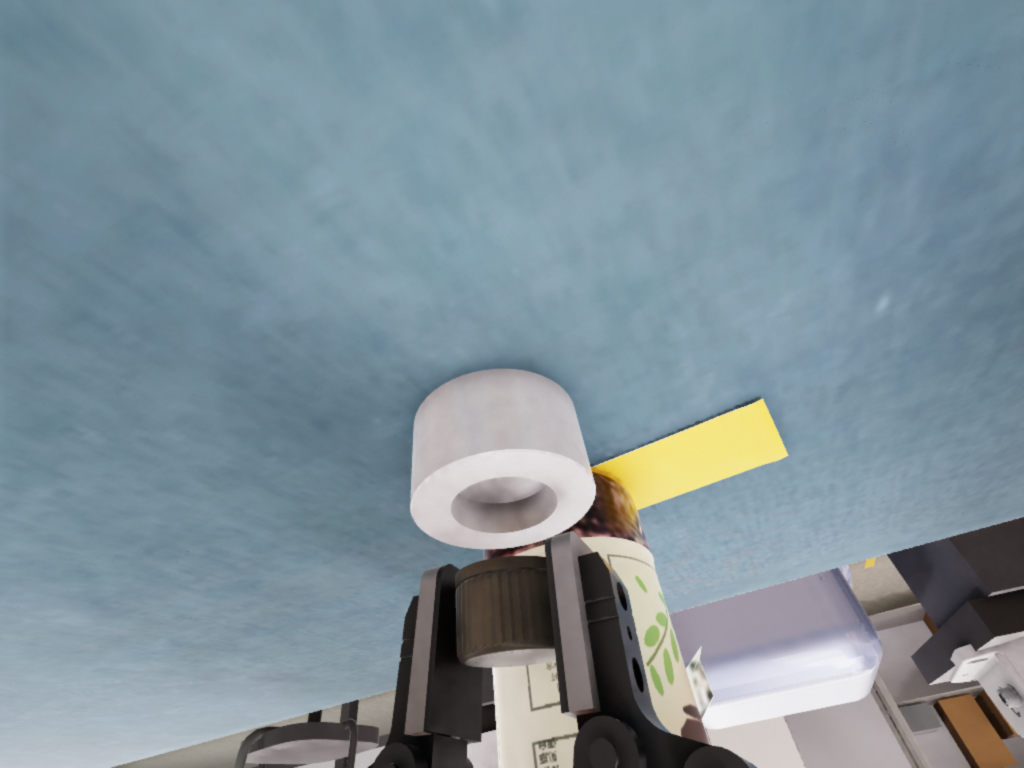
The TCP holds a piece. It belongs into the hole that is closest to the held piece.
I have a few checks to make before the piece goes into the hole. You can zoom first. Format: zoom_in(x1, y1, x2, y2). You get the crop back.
zoom_in(380, 430, 660, 710)
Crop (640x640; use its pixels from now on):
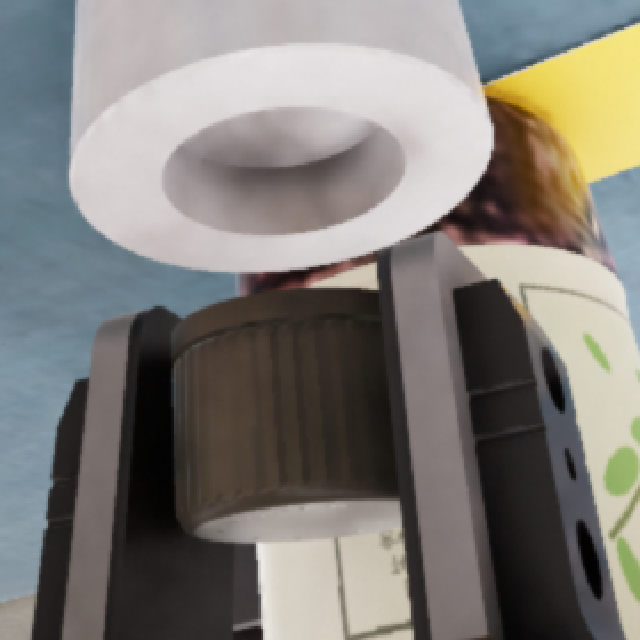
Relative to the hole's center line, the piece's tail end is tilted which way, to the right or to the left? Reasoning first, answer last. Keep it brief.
Leading end at (301, 329)
10 mm back along its center line: (308, 422)
If it were straight, that would be at (311, 418)
The difference has a component of 2.9 px to the left
At about 9.02 px/mm, that's 2.9 / 9.02 = 0.3 mm
Its tail end leans asin(0.3 / 10) = 2° that way, so its leading end points to the right
=> left
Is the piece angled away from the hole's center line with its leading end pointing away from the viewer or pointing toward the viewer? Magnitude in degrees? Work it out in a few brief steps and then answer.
Leading end at (301, 329)
10 mm back along its center line: (308, 422)
If it were straight, that would be at (311, 418)
The difference has a component of 3.8 px away from the viewer
At about 3.17 px/mm, that's 3.8 / 3.17 = 1.2 mm
Its tail end leans asin(1.2 / 10) = 7° that way, so its leading end points toward the viewer
=> 7 deg toward
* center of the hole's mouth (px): (285, 176)
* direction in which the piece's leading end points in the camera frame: [-0.08, -0.79, 0.61]
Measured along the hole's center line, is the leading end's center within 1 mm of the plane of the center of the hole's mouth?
no
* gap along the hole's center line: 20.4 mm
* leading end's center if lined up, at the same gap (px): (302, 330)
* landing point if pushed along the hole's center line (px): (284, 174)
